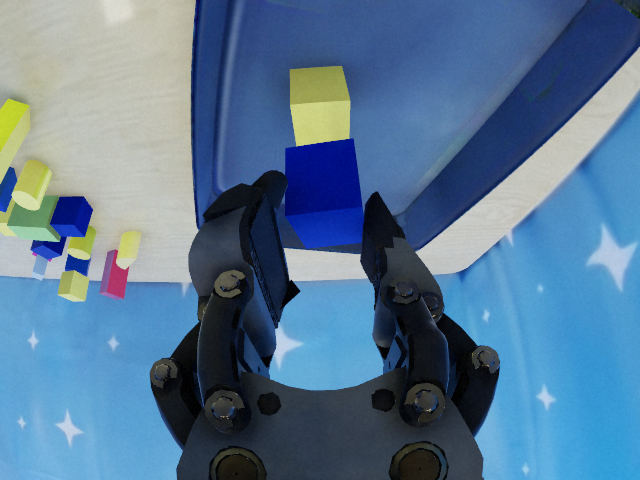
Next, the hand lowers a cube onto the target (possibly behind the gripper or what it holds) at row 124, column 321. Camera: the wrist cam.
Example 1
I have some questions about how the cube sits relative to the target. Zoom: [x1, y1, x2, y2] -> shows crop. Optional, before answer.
[210, 60, 440, 290]
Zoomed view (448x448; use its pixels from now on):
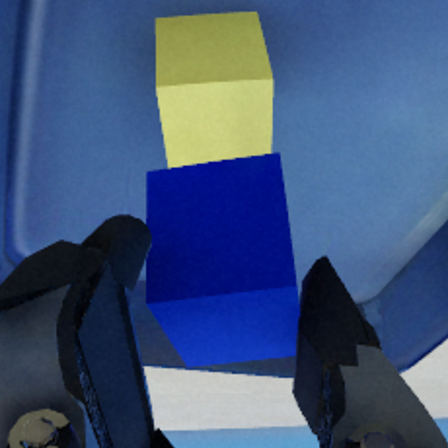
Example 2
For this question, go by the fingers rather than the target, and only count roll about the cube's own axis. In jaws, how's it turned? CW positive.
-7°
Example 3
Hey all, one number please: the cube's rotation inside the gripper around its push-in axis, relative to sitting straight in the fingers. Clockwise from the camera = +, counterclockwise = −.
-7°
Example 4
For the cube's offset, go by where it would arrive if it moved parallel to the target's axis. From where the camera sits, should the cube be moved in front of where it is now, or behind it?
in front
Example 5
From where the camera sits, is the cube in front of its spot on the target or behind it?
behind
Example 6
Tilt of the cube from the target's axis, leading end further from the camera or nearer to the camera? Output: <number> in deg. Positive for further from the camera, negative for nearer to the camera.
-6
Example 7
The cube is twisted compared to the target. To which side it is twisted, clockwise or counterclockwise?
Counterclockwise
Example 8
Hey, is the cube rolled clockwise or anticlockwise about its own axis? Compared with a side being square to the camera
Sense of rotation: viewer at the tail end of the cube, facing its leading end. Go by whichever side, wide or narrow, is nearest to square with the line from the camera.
anticlockwise
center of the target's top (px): (217, 126)
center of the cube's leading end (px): (226, 209)
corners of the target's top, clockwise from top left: (155, 87), (274, 78), (271, 162), (168, 169)
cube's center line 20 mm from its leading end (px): (231, 288)
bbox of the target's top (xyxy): [155, 78, 274, 169]
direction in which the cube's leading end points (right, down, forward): [-0.05, -0.93, 0.36]
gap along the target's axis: 26.3 mm
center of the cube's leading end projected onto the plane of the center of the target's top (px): (218, 131)
